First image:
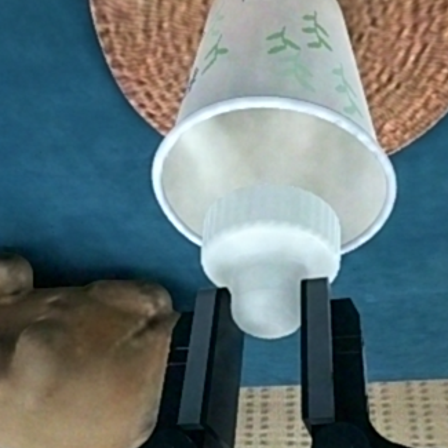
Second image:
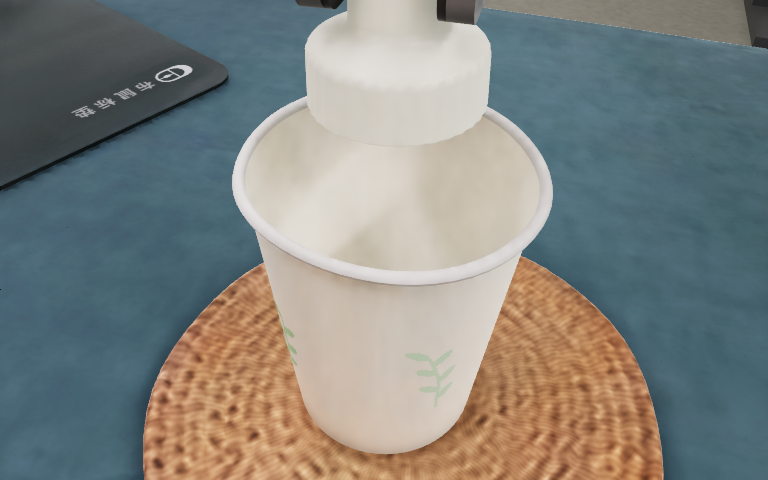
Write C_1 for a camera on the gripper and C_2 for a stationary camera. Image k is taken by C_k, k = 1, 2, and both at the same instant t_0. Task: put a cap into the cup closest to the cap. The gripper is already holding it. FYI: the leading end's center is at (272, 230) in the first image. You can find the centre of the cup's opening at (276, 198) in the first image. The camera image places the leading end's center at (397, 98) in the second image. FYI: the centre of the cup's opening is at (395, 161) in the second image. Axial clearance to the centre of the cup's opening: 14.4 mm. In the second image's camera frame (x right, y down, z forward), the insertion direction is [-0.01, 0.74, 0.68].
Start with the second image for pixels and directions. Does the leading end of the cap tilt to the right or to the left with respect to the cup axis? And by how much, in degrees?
1° right
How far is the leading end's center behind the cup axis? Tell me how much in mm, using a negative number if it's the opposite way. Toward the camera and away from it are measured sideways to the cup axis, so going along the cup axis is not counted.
3.2
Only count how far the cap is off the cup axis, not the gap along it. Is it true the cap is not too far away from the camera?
No
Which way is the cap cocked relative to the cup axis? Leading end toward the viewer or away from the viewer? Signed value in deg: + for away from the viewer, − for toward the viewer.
-1
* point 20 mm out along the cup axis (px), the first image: (276, 252)
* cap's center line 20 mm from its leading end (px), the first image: (269, 289)
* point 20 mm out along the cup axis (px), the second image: (397, 82)
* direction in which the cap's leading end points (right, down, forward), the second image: [0.00, 0.75, 0.66]
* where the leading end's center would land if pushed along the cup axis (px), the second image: (395, 153)
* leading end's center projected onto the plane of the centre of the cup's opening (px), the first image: (272, 192)
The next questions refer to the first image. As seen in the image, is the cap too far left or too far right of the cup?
Too far left
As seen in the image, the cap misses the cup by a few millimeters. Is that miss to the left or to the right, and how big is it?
To the left, 1.3 mm
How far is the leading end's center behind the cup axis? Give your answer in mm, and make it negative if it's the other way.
-2.9
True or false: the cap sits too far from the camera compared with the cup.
False
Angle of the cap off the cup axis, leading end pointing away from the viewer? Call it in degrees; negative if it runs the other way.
1
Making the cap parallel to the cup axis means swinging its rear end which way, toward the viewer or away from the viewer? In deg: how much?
1° away
